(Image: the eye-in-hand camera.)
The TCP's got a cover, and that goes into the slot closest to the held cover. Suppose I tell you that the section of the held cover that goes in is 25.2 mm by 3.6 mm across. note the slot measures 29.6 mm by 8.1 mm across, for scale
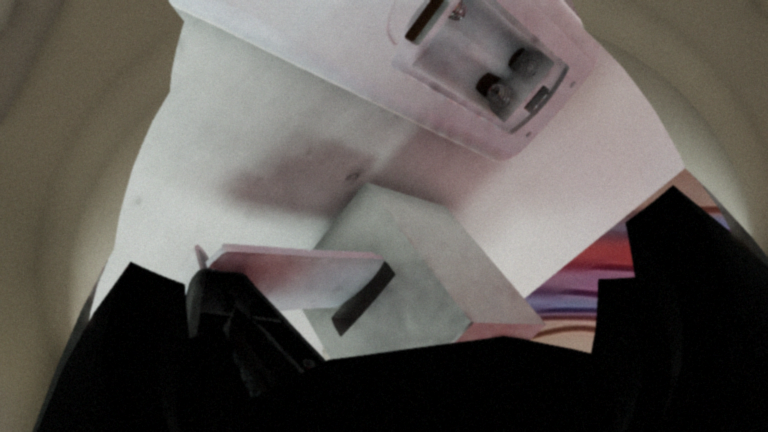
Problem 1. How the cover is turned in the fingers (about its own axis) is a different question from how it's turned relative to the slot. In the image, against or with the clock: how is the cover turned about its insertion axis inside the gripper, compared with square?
with the clock
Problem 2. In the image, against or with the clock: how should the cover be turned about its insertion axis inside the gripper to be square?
against the clock
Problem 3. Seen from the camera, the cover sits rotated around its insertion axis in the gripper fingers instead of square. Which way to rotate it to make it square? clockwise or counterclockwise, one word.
counterclockwise
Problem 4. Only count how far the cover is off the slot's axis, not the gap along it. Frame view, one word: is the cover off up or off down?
up
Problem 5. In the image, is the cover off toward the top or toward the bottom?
Top
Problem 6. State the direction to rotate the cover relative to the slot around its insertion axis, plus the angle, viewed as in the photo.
counterclockwise, 6°
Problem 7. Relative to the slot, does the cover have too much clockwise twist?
Yes.
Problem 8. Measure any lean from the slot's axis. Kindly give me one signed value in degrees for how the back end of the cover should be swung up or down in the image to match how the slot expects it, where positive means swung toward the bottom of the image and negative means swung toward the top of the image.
-4°
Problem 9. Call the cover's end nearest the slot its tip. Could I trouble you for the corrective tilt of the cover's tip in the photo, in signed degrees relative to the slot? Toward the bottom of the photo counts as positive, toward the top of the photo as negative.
+4°
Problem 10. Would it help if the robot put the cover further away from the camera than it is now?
Yes
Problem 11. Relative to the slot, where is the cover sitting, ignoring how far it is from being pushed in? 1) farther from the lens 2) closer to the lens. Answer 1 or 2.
2
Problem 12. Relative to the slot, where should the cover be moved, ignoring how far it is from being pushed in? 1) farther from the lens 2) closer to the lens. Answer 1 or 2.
1
